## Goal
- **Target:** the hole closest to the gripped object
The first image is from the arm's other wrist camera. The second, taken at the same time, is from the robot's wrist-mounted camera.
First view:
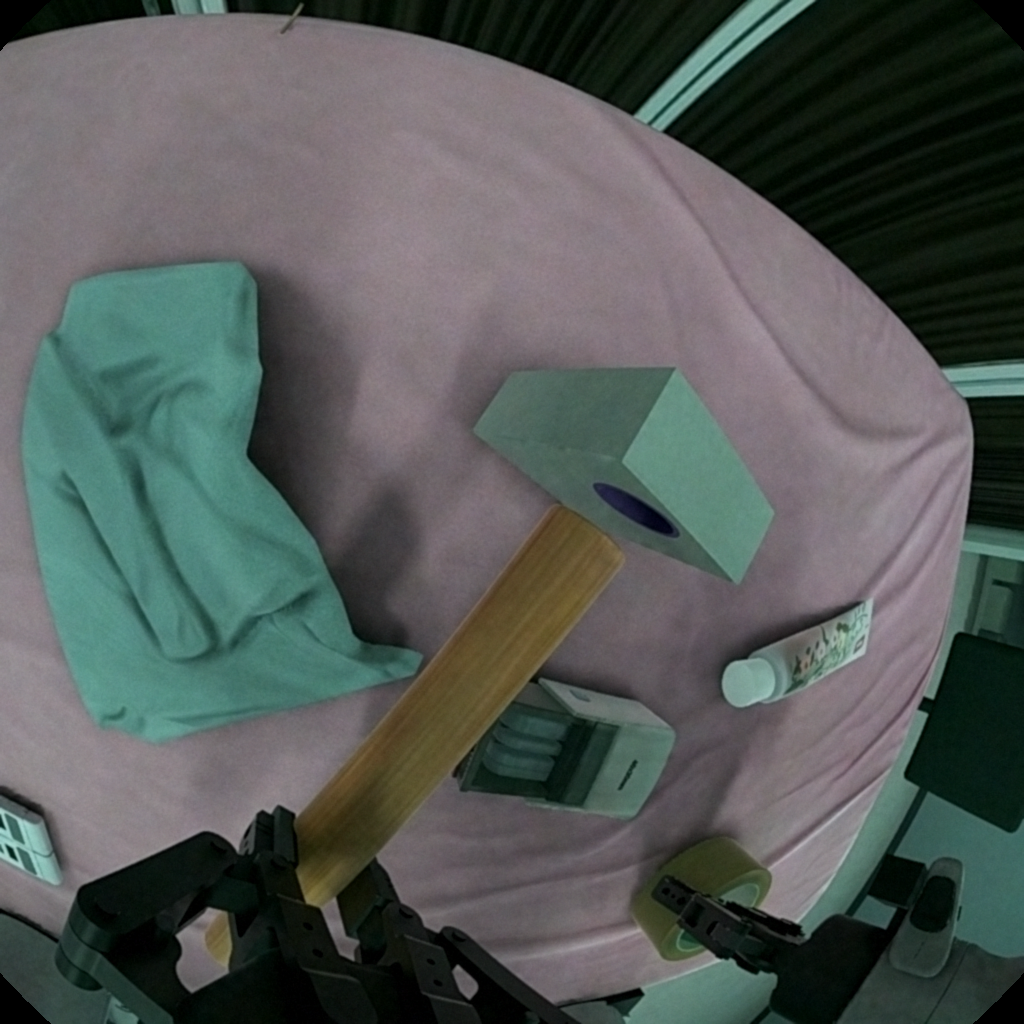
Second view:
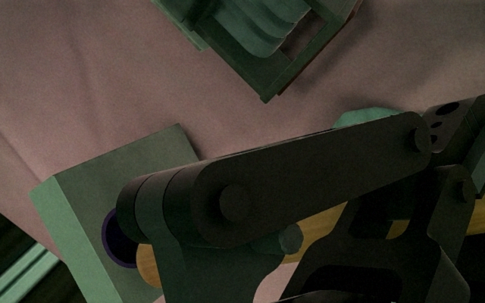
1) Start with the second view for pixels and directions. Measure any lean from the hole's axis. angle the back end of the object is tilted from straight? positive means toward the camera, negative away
-4°

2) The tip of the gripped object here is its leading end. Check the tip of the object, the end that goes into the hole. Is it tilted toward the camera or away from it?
Toward the camera

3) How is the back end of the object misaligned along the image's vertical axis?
Tilted down

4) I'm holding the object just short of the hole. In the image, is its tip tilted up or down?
Up

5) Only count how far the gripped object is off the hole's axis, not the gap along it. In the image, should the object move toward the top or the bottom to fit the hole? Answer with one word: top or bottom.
top
